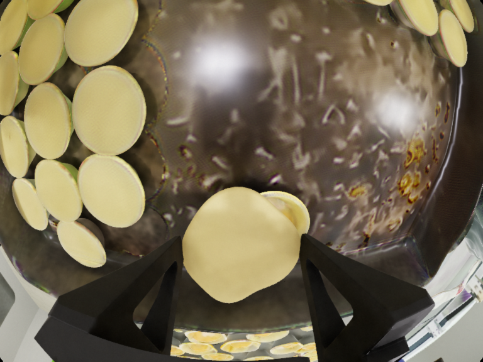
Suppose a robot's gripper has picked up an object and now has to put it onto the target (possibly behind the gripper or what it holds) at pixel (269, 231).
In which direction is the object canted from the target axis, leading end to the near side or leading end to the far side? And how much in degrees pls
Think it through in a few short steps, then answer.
Leading end at (241, 244)
10 mm back along its center line: (241, 254)
If it were straight, that would be at (243, 257)
The difference has a component of 2.5 px to the near side
At about 1.29 px/mm, that's 2.5 / 1.29 = 1.9 mm
Its tail end leans asin(1.9 / 10) = 11° that way, so its leading end points to the far side
=> 11° to the far side
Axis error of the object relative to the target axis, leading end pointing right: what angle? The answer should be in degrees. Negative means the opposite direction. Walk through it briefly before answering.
Leading end at (241, 244)
10 mm back along its center line: (241, 254)
If it were straight, that would be at (243, 257)
The difference has a component of 0.4 px left
At about 1.86 px/mm, that's 0.4 / 1.86 = 0.2 mm
Its tail end leans asin(0.2 / 10) = 1° that way, so its leading end points right
=> 1
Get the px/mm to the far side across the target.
1.2
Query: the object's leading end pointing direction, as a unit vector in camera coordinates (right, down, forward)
[-0.01, -0.24, 0.97]
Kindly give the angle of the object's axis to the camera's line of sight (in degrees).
31
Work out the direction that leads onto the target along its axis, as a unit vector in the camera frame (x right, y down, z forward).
[-0.07, -0.42, 0.91]
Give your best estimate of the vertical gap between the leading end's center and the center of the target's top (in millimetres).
10.4
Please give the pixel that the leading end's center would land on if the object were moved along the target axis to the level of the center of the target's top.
(240, 233)
